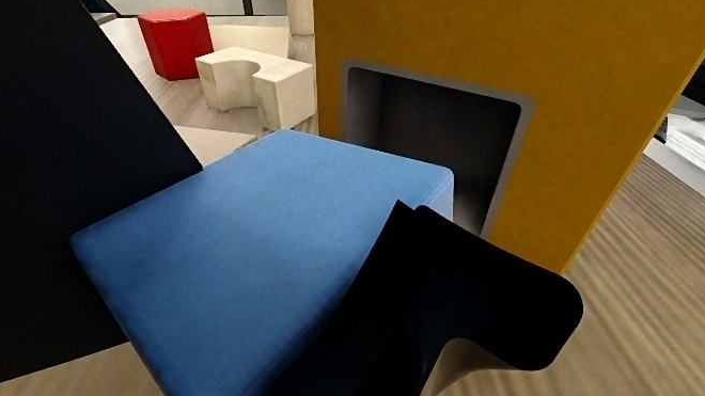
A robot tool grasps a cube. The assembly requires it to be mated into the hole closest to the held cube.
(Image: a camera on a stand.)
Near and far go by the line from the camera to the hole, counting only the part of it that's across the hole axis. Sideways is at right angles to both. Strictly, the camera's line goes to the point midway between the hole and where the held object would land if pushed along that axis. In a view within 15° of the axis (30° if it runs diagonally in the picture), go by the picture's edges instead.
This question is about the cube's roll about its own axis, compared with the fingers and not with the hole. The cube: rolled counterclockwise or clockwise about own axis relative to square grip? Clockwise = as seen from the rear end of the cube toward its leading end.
counterclockwise
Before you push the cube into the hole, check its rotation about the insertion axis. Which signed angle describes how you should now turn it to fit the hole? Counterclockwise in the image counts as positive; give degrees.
-11°
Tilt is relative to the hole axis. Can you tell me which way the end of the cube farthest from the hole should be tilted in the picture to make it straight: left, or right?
Right
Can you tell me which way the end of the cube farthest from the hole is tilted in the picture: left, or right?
Left
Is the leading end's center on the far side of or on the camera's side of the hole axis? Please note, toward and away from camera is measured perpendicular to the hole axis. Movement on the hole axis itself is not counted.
camera's side
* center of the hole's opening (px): (415, 154)
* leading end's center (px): (362, 224)
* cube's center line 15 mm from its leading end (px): (289, 290)
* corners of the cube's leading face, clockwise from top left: (280, 125), (460, 168), (452, 334), (310, 253)
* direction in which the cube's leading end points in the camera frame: [0.65, -0.44, 0.62]
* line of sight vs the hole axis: 37°
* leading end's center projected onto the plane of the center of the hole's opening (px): (427, 143)
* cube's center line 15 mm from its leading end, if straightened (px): (302, 300)
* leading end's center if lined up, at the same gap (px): (349, 235)
